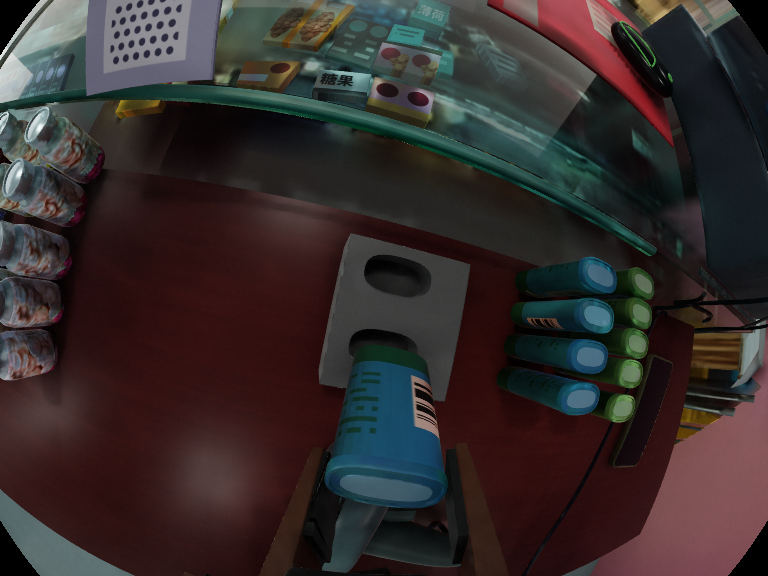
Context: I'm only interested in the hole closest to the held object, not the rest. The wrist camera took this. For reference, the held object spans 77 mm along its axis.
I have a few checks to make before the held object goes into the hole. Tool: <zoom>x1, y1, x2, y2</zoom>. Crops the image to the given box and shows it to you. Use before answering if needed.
<zoom>280, 270, 550, 540</zoom>
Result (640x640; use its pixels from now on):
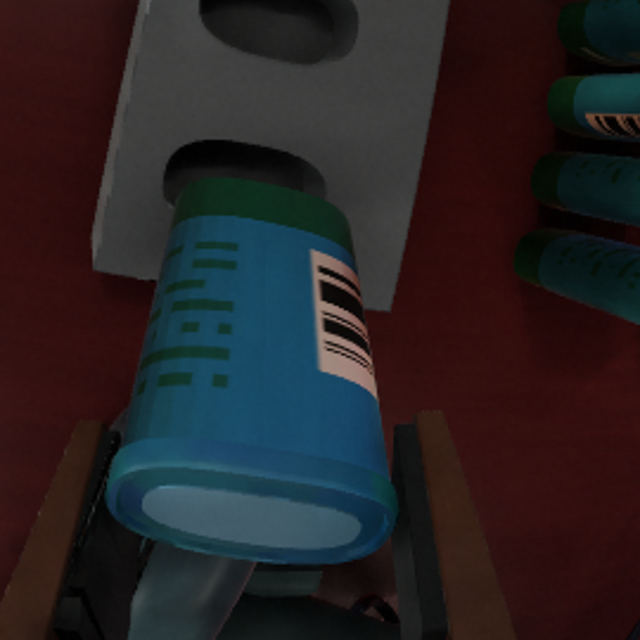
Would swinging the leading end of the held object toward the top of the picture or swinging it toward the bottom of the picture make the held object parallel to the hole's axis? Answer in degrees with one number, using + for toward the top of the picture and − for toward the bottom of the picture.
-22
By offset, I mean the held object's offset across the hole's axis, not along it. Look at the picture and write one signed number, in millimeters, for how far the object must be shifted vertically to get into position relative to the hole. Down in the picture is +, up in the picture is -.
-5.9 mm
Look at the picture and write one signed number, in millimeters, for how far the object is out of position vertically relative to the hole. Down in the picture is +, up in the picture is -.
+5.9 mm
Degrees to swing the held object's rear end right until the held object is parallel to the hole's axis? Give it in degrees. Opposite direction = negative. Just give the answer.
14
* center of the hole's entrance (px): (246, 189)
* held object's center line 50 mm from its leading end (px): (257, 387)
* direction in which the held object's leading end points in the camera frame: [0.03, -0.31, 0.95]
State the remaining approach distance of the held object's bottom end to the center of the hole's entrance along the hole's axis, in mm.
Unclear from nearly end-on: about 11 to 30 mm. A side view would settle it.
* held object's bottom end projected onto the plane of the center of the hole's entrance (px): (247, 214)
